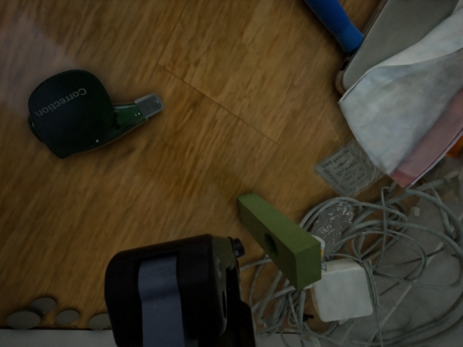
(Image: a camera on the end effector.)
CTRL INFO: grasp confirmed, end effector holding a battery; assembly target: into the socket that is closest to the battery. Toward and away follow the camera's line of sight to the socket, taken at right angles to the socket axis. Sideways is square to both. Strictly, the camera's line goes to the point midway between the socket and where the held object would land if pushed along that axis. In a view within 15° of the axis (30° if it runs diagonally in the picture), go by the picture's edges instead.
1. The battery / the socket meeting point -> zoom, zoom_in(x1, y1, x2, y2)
zoom_in(200, 160, 300, 260)
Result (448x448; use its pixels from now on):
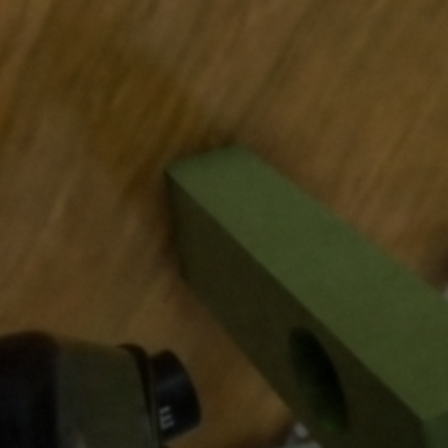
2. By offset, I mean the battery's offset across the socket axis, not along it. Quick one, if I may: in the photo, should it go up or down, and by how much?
Down, 7 mm
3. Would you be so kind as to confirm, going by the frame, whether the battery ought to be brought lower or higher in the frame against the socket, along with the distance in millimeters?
Lower, 7 mm
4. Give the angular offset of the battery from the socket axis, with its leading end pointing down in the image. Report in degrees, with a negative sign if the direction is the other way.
-3
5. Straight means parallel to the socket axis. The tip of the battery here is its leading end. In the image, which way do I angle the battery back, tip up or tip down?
Tip down
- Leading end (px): [183, 387]
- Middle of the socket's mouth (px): [317, 379]
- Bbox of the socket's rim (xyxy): [289, 324, 348, 436]
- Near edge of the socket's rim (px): [337, 373]
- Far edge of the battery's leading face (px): [174, 391]
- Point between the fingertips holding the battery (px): [95, 417]
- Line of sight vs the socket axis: 69°
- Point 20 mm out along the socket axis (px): [216, 420]
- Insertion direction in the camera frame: [0.93, -0.25, 0.29]
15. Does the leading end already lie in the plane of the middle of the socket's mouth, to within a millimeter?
No
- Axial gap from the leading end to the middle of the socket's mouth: 23 mm
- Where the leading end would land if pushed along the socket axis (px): [301, 341]
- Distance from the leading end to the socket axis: 7 mm
